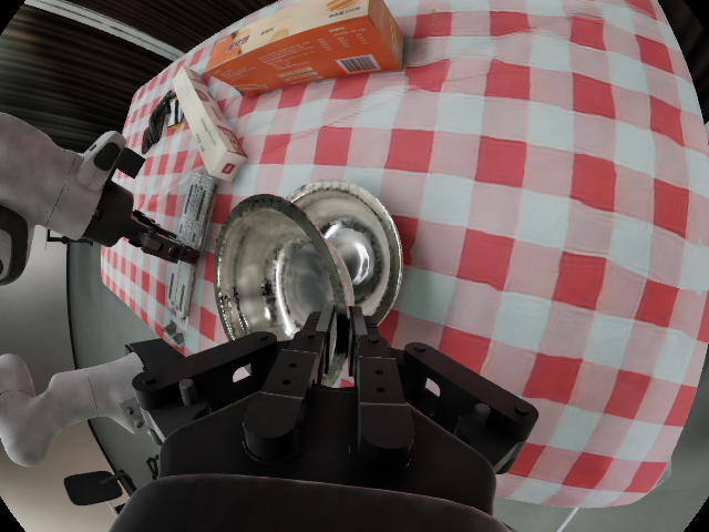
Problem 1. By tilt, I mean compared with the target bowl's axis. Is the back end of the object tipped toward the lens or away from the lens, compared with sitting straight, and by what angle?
Away from the lens, 10°
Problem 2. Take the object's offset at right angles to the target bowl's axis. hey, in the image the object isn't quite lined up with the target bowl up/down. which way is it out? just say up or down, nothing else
down
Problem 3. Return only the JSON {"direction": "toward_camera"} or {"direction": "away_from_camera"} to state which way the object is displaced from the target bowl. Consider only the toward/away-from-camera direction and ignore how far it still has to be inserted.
{"direction": "toward_camera"}
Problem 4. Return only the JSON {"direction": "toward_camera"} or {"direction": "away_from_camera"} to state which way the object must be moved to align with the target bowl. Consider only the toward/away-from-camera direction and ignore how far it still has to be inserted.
{"direction": "away_from_camera"}
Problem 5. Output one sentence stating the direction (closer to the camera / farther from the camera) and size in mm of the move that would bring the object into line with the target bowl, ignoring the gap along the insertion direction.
Move it 3 mm farther from the camera.
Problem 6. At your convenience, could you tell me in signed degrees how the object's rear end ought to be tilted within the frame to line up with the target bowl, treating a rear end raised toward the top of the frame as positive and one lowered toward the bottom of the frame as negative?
+6°
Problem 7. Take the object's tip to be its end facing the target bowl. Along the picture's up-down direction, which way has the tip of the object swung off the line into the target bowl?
Upward
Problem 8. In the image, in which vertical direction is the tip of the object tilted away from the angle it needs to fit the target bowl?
Up
